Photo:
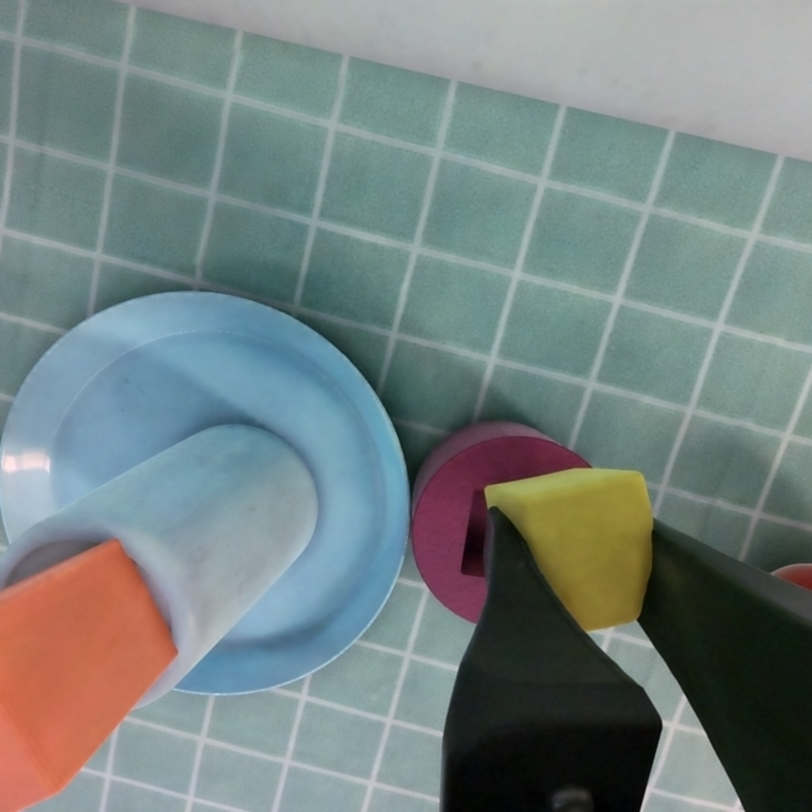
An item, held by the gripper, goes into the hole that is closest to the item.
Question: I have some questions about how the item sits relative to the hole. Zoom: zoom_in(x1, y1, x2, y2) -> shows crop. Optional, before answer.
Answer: zoom_in(340, 330, 710, 700)
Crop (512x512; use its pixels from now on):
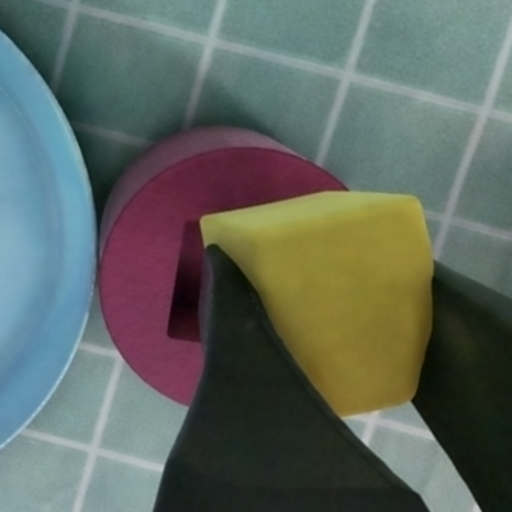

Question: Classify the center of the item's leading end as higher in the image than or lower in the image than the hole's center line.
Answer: Higher

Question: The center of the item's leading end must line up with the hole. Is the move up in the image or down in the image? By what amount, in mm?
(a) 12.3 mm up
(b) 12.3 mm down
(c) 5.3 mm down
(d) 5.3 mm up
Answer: b

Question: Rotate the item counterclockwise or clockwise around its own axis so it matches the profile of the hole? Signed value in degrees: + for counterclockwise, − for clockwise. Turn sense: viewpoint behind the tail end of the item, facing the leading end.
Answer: -16

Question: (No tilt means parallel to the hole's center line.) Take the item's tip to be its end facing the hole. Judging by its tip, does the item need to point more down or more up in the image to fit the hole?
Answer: up

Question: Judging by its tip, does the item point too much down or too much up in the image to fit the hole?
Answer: down

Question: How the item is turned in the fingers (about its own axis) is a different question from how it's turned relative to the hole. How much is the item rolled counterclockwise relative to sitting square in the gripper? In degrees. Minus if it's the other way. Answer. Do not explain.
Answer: 9

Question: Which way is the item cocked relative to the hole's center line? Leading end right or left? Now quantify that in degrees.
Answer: Left, 6 degrees

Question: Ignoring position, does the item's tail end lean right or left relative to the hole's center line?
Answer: Right
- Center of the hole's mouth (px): [241, 286]
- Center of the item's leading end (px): [279, 273]
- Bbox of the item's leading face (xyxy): [197, 190, 363, 362]
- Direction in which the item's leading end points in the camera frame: [-0.07, 0.15, 0.99]
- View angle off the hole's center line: 29 degrees
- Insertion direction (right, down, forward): [0.03, -0.12, 0.99]

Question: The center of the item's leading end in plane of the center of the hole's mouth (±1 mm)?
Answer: No
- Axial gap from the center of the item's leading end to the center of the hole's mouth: 18.0 mm
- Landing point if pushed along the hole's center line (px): [258, 244]
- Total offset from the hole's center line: 13.0 mm
